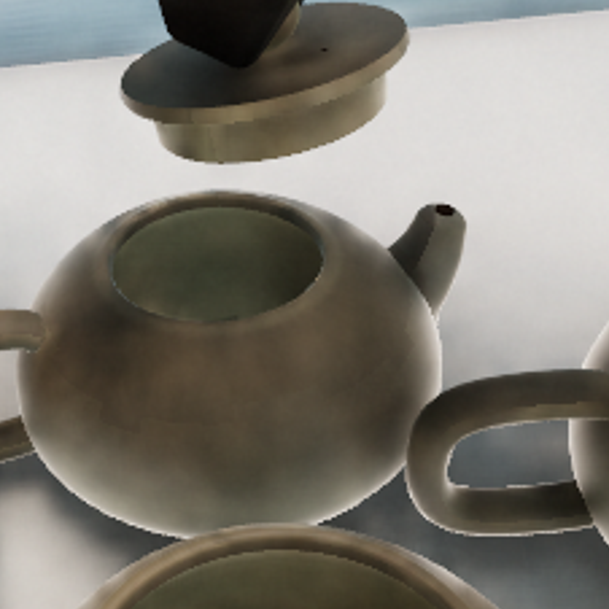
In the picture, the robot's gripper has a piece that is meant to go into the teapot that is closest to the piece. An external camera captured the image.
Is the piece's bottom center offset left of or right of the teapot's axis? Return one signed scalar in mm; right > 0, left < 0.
11

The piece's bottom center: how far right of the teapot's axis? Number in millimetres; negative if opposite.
11

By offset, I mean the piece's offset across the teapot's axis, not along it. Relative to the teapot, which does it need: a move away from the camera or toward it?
away

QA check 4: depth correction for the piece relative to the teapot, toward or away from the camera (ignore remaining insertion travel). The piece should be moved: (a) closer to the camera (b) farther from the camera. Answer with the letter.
b

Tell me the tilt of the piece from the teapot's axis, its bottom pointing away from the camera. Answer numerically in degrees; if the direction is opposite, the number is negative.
-6.6

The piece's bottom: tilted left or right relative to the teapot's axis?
Right

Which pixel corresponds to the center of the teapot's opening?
[214, 254]

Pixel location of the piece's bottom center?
[271, 115]

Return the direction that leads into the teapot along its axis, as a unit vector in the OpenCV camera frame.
[0.11, 0.81, 0.58]

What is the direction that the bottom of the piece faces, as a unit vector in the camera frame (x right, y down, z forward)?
[0.23, 0.85, 0.46]

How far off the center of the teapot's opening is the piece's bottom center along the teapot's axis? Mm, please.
34 mm

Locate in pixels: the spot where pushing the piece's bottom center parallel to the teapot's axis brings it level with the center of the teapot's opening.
[278, 288]
